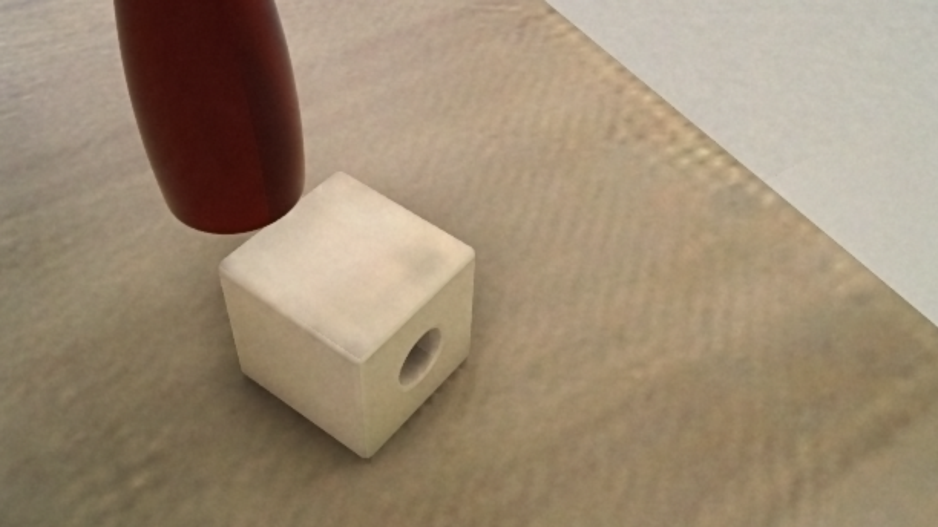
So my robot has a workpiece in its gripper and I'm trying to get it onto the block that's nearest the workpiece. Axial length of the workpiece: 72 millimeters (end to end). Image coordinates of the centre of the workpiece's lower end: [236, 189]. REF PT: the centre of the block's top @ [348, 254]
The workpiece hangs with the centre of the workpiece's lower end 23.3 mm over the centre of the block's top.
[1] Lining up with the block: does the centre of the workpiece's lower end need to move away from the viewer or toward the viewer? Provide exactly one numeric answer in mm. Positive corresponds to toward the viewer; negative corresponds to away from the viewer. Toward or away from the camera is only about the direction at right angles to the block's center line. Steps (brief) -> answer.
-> Leading end at [236, 189], block at [348, 254]
Gap along the axis ≈ 23.3 mm
Pushed straight on, it lands at [255, 303]
Its miss has a component of 40.0 px toward the viewer
Scale that way ≈ 4.97 px/mm
Offset = 40.0 / 4.97 = 8.0 mm
Answer: -8.0

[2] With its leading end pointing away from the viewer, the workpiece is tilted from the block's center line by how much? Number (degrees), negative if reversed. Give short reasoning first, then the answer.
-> Leading end at [236, 189]
20 mm back along its center line: [207, 60]
If it were straight, that would be at [216, 63]
The difference has a component of 3.5 px away from the viewer
At about 5.3 px/mm, that's 3.5 / 5.3 = 0.7 mm
Its top leans asin(0.7 / 20) = 2° that way, so its leading end points toward the viewer
Answer: -2

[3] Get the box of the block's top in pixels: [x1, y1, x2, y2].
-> [213, 165, 479, 360]

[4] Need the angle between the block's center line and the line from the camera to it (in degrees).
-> 43 degrees

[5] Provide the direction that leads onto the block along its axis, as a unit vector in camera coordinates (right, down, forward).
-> [-0.07, 0.66, 0.75]

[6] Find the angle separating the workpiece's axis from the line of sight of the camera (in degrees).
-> 49 degrees

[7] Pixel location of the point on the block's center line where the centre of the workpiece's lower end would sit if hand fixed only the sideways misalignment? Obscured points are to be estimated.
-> [343, 139]
